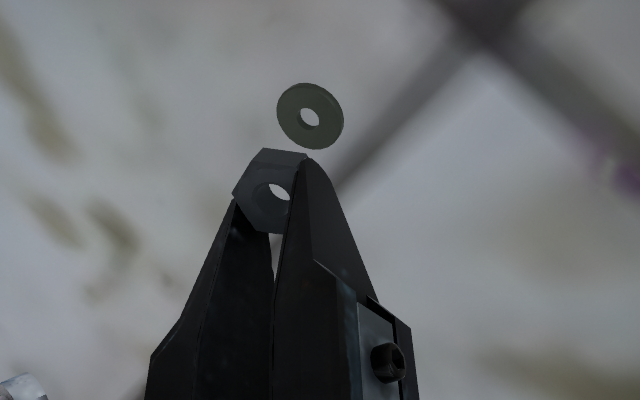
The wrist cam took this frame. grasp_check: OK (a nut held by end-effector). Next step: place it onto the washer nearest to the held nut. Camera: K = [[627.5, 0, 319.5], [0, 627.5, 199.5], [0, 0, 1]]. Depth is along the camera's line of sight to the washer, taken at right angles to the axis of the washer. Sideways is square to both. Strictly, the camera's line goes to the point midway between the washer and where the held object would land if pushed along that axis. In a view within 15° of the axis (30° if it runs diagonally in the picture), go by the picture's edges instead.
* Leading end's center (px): [286, 183]
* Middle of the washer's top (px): [307, 119]
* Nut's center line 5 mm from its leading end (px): [277, 194]
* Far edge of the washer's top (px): [290, 140]
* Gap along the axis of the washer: 22.0 mm
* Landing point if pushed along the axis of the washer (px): [327, 131]

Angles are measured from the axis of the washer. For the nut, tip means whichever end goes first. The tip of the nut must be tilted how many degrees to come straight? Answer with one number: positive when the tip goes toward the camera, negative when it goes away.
+9.7°
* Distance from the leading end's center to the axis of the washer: 5.3 mm
